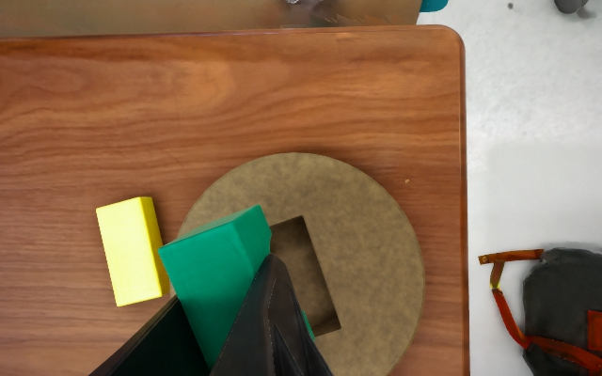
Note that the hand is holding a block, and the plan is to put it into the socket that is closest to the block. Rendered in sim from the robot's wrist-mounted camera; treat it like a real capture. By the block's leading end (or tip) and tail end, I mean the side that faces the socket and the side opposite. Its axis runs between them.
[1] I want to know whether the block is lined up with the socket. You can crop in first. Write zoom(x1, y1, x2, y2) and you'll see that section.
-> zoom(130, 86, 420, 376)
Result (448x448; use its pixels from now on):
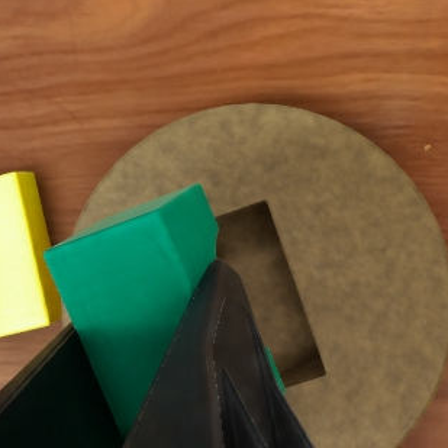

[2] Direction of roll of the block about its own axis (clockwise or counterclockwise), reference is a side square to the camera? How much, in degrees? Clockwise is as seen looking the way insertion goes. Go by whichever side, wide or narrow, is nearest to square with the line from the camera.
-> Clockwise, 33 degrees

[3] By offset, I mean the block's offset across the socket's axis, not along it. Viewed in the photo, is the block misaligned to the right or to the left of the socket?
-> Left

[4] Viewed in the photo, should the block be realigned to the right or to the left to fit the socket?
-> Right

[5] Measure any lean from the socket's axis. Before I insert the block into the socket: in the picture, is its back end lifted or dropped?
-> Dropped

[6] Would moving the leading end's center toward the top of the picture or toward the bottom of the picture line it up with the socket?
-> Down

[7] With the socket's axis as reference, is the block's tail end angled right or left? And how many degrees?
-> Left, 6 degrees

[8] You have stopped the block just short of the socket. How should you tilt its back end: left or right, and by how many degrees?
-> Right, 6°

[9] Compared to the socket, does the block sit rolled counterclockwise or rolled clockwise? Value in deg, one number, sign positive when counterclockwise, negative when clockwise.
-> 1
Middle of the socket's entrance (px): [252, 300]
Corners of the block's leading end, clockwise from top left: [105, 217], [201, 181], [287, 390], [190, 416]
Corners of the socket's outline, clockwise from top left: [180, 228], [266, 199], [327, 374], [239, 403]
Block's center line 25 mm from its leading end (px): [160, 351]
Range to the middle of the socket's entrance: 18.6 cm
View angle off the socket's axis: 14 degrees
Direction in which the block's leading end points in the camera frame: [0.18, -0.15, 0.97]

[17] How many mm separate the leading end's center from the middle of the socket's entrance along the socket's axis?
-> Hard to tell when looking along the axis: roughly 27 to 47 mm. A side view would settle it.
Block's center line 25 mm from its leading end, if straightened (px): [172, 330]
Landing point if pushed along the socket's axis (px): [219, 275]
